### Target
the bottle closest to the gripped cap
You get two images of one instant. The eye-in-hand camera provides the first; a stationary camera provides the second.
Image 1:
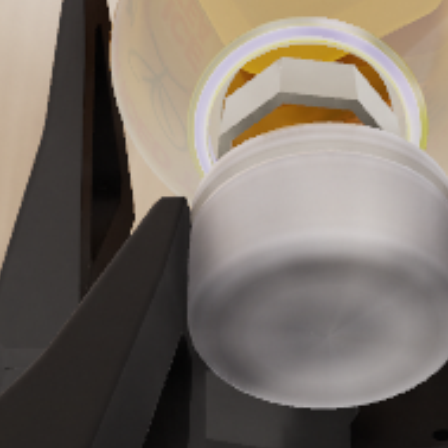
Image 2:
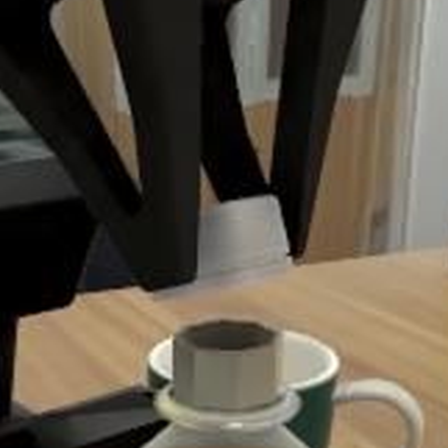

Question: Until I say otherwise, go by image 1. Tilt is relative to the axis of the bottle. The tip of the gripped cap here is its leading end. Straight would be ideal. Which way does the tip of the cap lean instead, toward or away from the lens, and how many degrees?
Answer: Toward the lens, 17.5°
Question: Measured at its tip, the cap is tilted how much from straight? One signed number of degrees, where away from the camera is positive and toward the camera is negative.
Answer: -17.5°
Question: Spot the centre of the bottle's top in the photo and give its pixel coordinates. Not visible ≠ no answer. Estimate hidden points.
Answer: [307, 181]
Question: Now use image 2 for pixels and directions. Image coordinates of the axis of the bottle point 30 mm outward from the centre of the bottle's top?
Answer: [230, 193]
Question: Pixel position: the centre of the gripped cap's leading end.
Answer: [222, 286]
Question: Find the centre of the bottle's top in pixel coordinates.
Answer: [228, 335]
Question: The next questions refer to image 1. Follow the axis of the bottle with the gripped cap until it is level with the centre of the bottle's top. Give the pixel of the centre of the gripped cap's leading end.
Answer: [322, 181]
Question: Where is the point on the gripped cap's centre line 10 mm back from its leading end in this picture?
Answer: [326, 290]
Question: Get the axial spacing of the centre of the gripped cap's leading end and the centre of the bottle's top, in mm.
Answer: 11
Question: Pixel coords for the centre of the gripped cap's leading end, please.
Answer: [324, 223]
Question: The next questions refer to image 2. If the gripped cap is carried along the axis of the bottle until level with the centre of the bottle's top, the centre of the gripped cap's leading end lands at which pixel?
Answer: [221, 336]
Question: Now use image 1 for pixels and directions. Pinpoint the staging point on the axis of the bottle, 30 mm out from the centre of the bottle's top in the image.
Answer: [308, 315]
